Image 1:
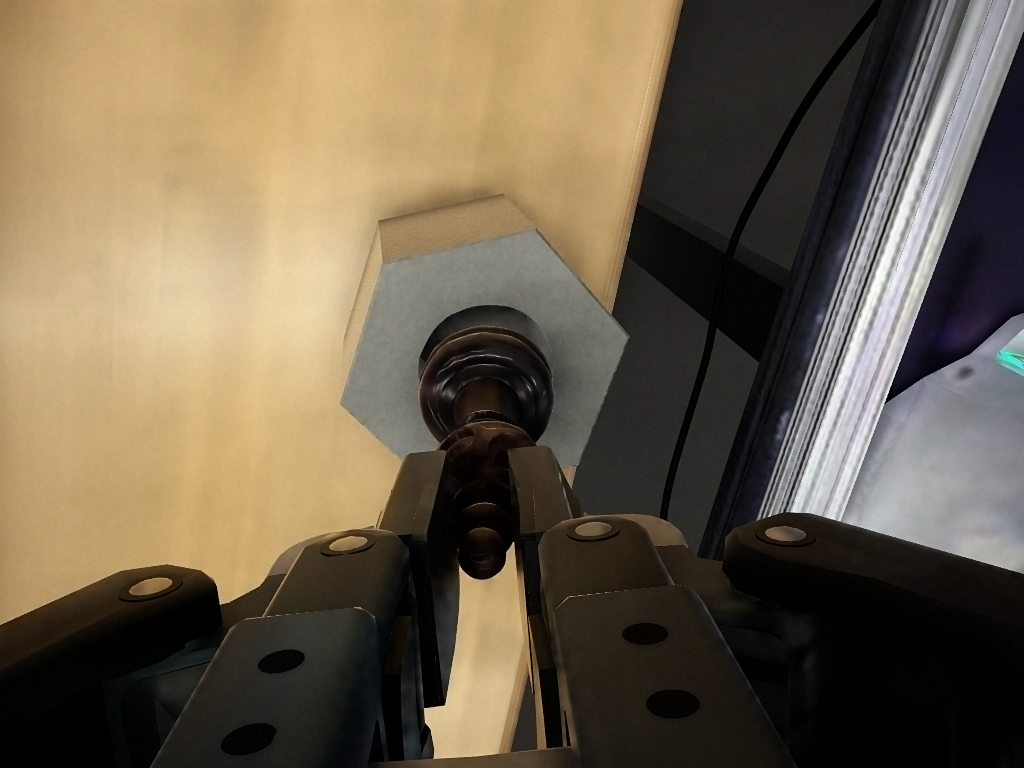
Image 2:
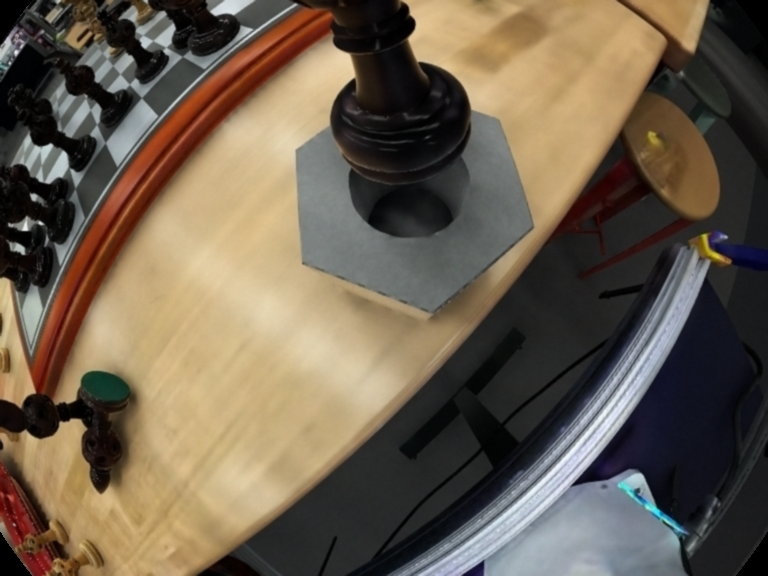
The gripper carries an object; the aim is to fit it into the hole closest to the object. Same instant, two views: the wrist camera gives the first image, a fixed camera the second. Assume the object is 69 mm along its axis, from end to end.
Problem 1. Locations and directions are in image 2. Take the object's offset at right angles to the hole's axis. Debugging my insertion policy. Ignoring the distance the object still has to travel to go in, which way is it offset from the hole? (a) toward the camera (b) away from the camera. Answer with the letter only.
b

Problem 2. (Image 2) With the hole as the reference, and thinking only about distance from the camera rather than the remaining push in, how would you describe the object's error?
Further from the camera than the target

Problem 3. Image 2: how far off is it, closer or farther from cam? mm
farther, 3 mm

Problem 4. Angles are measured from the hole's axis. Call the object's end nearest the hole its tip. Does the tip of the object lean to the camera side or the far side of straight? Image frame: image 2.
It leans to the camera side, by 3.4°.

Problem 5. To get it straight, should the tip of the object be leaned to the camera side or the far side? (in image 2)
Lean it 3.4° to the far side.

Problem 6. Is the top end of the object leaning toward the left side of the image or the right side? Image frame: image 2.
Left side
